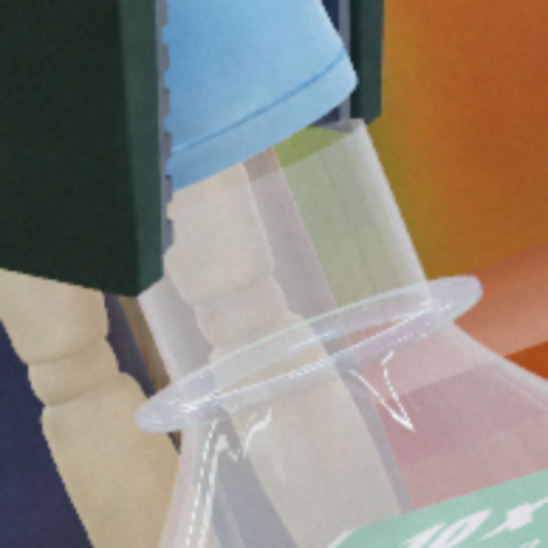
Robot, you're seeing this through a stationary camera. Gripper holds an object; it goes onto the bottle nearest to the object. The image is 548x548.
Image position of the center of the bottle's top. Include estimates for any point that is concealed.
[304, 345]
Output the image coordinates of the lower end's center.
[200, 153]
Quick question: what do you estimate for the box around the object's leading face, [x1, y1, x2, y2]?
[43, 77, 359, 229]
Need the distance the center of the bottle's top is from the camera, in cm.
52.3 cm
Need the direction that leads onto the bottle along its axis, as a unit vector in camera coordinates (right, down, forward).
[0.38, 0.92, 0.14]
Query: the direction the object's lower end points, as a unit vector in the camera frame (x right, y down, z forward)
[0.42, 0.89, 0.18]
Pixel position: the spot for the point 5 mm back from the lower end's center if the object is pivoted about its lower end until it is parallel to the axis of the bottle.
[180, 102]
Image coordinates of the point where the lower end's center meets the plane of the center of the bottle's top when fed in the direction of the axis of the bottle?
[280, 350]
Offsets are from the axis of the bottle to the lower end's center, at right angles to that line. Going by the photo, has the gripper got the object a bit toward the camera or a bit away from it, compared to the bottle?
A bit away from the camera, 2.9 mm.
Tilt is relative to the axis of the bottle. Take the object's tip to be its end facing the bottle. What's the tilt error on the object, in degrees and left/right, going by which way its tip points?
2.6° right
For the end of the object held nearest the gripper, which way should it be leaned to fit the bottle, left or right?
right
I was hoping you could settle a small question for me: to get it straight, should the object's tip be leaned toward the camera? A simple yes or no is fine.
Yes
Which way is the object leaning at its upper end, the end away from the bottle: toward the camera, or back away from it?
Toward the camera
